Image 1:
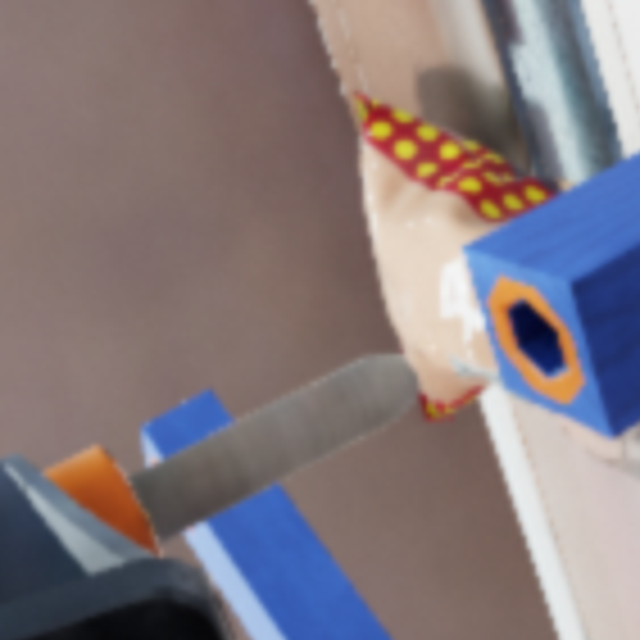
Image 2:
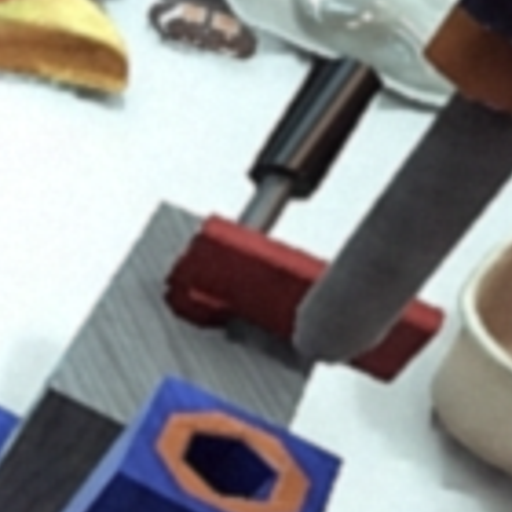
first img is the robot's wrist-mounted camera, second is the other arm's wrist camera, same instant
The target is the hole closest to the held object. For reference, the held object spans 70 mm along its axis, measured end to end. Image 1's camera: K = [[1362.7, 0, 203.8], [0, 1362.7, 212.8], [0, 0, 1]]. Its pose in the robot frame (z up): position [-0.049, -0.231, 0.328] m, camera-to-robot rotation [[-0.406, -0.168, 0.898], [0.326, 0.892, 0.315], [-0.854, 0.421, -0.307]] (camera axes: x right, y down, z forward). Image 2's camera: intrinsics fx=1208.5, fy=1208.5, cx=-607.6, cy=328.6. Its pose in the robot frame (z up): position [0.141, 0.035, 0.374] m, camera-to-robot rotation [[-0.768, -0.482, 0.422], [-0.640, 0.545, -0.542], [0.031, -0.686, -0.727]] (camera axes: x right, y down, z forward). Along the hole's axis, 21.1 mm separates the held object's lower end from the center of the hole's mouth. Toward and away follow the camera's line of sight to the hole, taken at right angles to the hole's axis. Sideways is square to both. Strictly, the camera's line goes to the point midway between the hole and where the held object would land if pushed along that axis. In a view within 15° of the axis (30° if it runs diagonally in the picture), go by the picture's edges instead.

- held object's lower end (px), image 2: (319, 349)
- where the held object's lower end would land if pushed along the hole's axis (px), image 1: (523, 309)
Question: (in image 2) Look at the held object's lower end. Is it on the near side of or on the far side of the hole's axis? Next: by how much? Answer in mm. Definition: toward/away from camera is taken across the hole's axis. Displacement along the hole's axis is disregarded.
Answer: far side, 5 mm
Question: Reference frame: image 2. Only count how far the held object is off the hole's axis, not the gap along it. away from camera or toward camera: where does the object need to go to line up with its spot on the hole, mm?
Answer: toward camera, 5 mm
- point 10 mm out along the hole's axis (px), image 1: (480, 370)
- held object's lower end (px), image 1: (408, 374)
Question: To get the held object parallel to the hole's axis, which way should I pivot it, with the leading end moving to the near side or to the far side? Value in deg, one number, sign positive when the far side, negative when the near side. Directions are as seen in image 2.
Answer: 0
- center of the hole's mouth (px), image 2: (231, 463)
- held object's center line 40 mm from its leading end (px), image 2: (501, 110)
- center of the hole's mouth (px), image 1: (533, 340)
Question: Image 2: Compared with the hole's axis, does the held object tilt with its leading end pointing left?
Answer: no
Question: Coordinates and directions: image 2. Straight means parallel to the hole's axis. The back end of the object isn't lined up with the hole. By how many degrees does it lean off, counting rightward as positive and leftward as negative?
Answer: -3°
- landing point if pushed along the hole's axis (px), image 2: (238, 442)
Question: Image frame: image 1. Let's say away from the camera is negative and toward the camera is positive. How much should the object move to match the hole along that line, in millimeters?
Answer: -2 mm
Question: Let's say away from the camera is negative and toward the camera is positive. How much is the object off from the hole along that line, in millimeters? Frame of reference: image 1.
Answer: +2 mm
